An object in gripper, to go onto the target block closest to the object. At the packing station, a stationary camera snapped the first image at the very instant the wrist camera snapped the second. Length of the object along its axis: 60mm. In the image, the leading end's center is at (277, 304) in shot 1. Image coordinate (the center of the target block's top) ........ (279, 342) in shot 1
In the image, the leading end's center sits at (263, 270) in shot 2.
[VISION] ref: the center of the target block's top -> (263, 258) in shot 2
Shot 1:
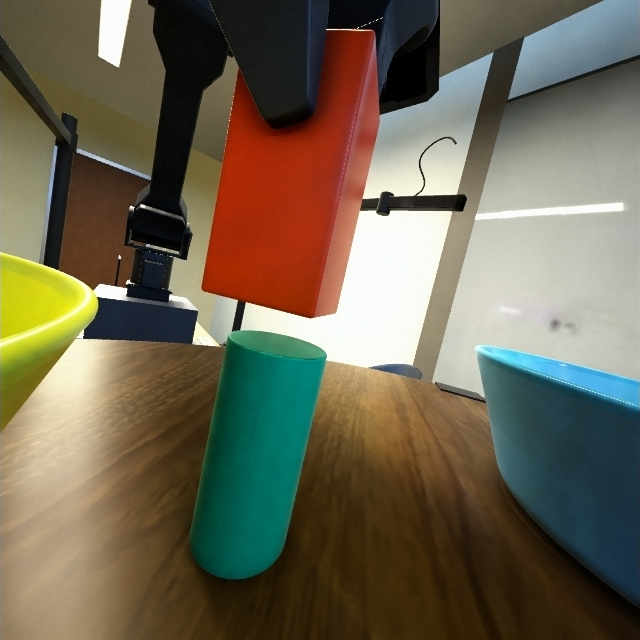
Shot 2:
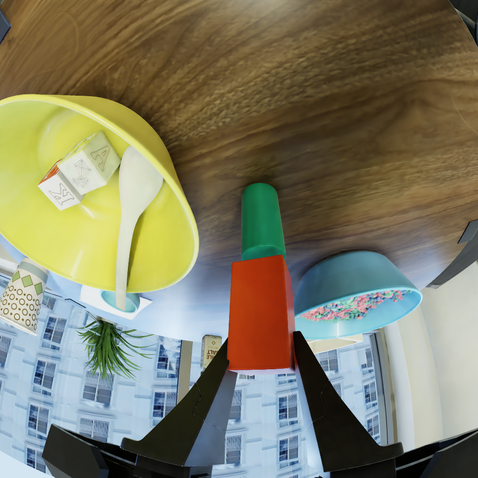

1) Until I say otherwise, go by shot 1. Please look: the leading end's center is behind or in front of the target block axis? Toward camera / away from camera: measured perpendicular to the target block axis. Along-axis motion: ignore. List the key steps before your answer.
Shot 1: leading end at (277, 304), target block at (279, 342)
Shot 2: leading end at (263, 270), target block at (263, 258)
Let g be the gap along the axis, d the offset away from shot 1's camera, and s the offset to the right in shot 1
s ≈ -2.9 mm
In shot 1 it looks 10.4 mm out along the axis: 0.98 g + 0.22 d = 10.4
In shot 2 it looks -0.4 mm across the axis (right is positive): 0.83 d + 0.56 s = -0.4
Solving: g = 10.3 mm, d = 1.5 mm
Answer: Behind
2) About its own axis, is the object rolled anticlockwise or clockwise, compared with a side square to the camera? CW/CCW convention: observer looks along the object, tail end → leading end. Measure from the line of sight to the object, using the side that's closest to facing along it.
Clockwise
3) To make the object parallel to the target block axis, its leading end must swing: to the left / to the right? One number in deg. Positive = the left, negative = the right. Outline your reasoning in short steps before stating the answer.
Leading end at (277, 304)
50 mm back along its center line: (316, 118)
If it were straight, that would be at (317, 119)
The difference has a component of 0.8 px to the left
At about 3.87 px/mm, that's 0.8 / 3.87 = 0.2 mm
Its tail end leans asin(0.2 / 50) = 0° that way
Answer: 0
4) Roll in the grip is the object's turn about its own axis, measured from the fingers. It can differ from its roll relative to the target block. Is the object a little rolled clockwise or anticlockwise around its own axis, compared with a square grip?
Anticlockwise
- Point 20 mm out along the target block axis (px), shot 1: (294, 273)
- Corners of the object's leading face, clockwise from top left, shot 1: (199, 290), (253, 294), (336, 314), (314, 320)
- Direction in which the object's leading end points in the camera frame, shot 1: [-0.22, 0.97, 0.11]
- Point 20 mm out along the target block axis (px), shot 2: (264, 287)
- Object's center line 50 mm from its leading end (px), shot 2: (264, 354)
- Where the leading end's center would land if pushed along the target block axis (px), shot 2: (262, 255)
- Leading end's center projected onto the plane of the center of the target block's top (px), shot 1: (269, 339)
